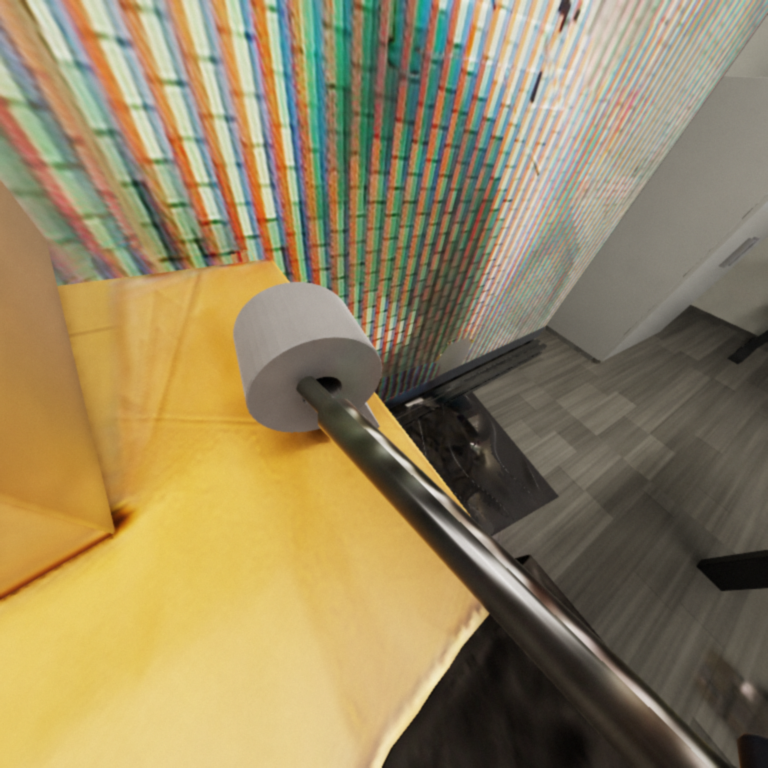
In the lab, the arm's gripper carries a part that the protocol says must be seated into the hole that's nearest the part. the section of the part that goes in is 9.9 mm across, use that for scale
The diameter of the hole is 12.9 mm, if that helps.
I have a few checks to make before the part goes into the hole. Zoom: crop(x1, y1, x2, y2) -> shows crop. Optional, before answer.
crop(200, 330, 380, 510)
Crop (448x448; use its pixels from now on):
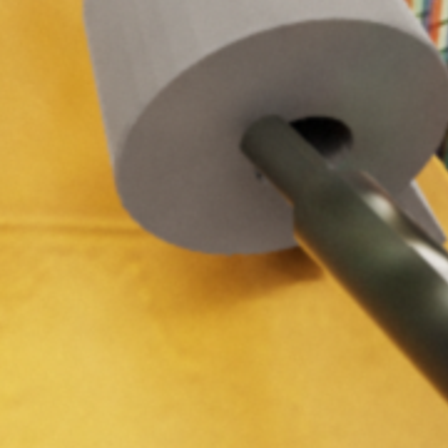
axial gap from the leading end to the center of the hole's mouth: 0.16 cm
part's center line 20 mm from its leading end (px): [375, 251]
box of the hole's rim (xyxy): [251, 116, 352, 187]
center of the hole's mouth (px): [304, 153]
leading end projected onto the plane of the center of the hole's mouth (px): [259, 126]
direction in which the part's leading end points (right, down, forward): [-0.70, -0.58, 0.43]

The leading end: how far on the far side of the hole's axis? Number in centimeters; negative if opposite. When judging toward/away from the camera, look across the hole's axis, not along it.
-0.76

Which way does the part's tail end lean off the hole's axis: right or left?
right

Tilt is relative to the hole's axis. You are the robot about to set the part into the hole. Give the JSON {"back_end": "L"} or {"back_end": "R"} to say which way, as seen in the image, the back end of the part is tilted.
{"back_end": "R"}
